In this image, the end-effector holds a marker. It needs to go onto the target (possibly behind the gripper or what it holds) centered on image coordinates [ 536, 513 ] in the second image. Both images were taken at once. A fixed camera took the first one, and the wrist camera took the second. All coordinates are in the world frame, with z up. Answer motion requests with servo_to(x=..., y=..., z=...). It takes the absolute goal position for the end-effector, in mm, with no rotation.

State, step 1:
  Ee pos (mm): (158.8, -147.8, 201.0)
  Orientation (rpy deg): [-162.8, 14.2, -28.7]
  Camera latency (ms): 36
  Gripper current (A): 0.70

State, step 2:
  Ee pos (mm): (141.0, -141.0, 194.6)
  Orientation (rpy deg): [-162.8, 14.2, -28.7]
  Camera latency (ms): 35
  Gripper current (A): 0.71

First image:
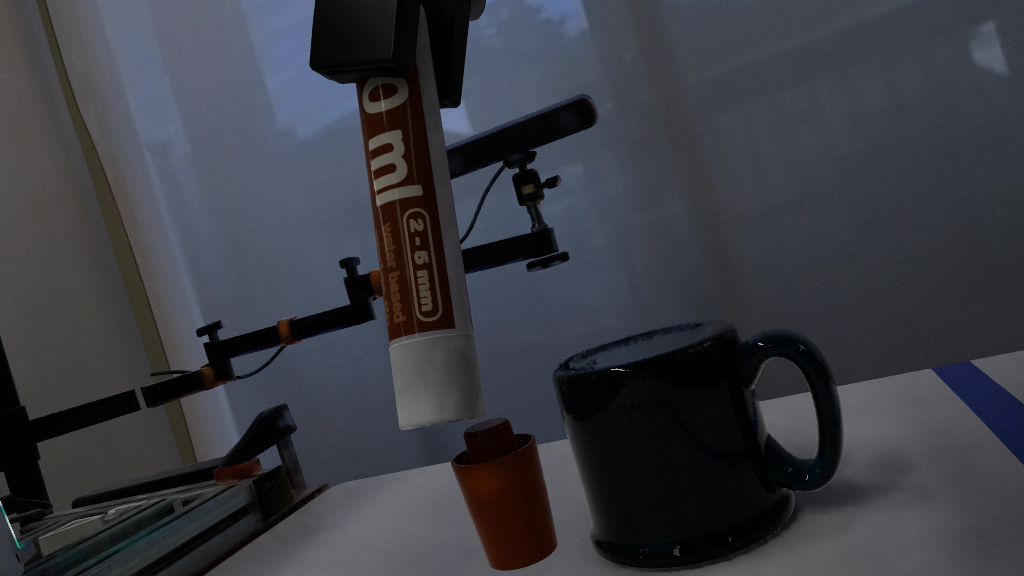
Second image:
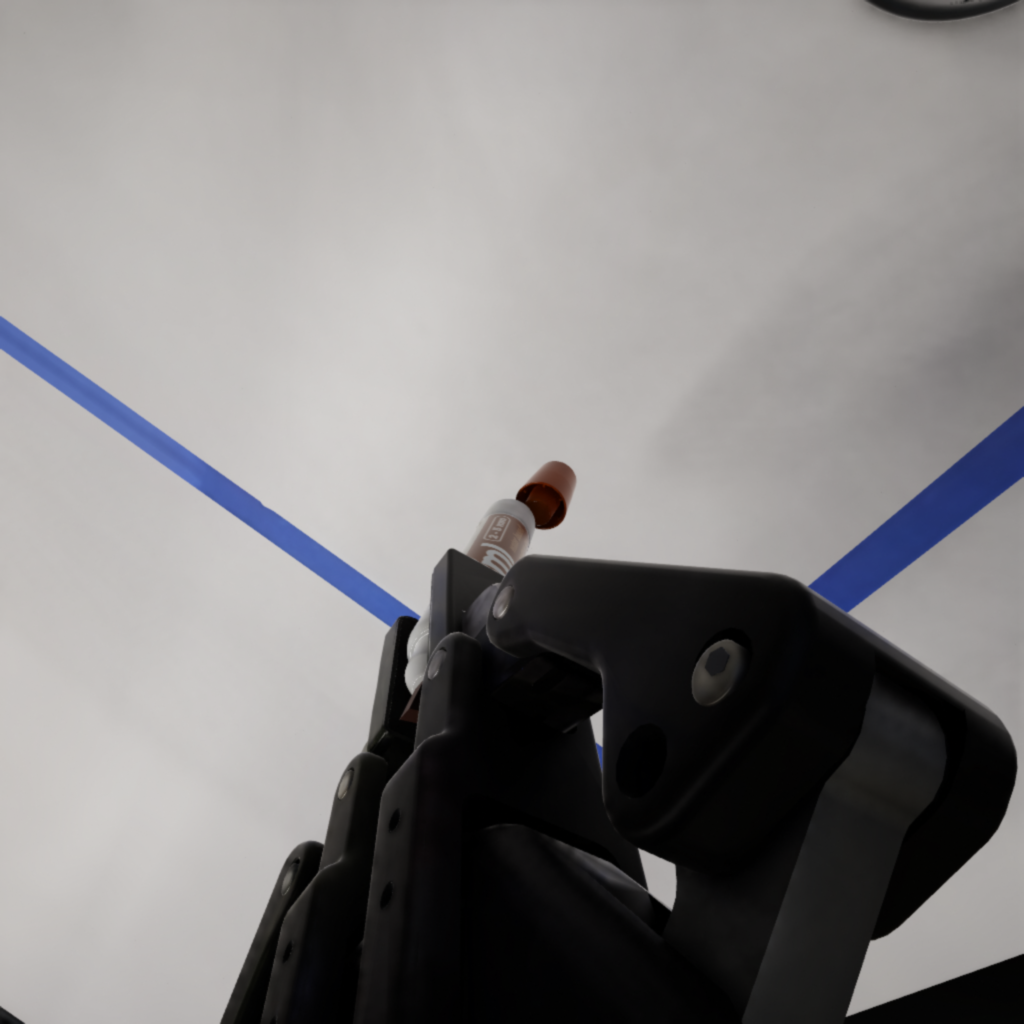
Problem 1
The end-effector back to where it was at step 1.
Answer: servo_to(x=158.8, y=-147.8, z=201.0)
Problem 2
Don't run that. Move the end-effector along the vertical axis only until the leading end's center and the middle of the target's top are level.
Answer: servo_to(x=141.0, y=-141.0, z=190.9)
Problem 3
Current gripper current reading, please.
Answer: 0.71 A
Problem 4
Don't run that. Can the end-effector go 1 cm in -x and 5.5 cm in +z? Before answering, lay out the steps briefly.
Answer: Now at (141.0, -141.0, 194.6)
Move by (-10.0, 0.0, 55.0)
x: 141.0 - 10.0 = 131.0
y: -141.0 + 0.0 = -141.0
z: 194.6 + 55.0 = 249.6
Final answer: servo_to(x=131.0, y=-141.0, z=249.6)
